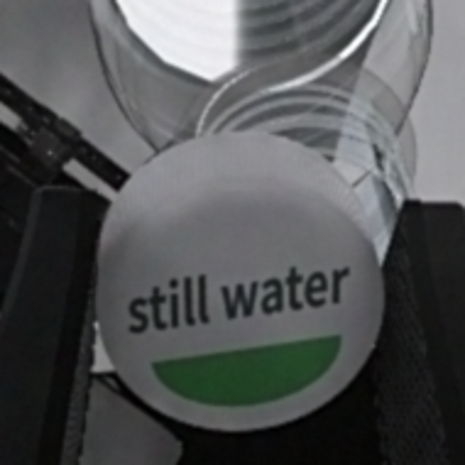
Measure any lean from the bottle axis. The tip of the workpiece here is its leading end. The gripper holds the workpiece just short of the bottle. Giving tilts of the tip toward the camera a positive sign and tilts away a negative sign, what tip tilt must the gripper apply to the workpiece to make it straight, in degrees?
+4.6°
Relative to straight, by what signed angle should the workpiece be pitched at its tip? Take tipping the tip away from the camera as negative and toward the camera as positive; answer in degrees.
+4.6°
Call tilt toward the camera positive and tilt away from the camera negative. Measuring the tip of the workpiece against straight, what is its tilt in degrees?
-4.6°
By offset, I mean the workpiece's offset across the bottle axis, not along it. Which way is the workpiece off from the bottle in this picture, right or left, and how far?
Left, 8.6 mm
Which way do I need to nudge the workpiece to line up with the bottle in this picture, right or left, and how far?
Right, 8.6 mm
